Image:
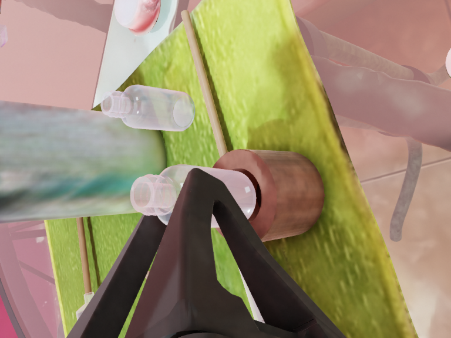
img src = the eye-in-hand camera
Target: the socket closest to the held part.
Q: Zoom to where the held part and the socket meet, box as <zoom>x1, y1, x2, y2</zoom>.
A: <zoom>50, 88, 300, 338</zoom>
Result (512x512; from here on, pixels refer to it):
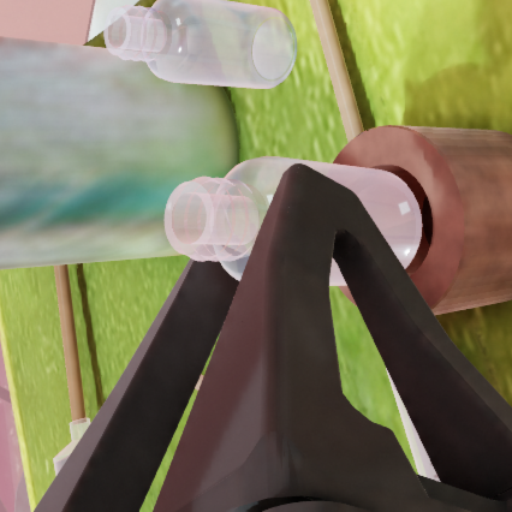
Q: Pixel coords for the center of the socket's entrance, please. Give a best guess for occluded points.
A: (386, 223)
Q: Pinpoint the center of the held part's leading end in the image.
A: (379, 226)
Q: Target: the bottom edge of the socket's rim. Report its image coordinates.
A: (390, 282)
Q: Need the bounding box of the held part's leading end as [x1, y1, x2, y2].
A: [337, 172, 425, 281]
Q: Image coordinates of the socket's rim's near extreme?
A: (432, 219)
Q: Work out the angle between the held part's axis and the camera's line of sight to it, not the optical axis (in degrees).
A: 37°
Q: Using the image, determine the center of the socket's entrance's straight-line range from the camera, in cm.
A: 19.3 cm
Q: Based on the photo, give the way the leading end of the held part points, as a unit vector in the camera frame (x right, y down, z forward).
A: [0.61, 0.08, 0.79]
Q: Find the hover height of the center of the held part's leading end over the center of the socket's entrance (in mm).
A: 1.6 mm
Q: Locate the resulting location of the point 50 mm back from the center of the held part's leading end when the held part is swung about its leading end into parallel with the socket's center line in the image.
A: (181, 241)
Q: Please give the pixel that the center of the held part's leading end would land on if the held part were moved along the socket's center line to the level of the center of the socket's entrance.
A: (385, 226)
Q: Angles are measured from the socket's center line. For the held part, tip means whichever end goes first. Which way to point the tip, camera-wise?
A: Toward the camera.
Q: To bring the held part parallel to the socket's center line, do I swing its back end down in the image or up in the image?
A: Down
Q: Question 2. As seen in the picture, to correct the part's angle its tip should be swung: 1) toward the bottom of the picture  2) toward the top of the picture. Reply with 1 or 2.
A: 2
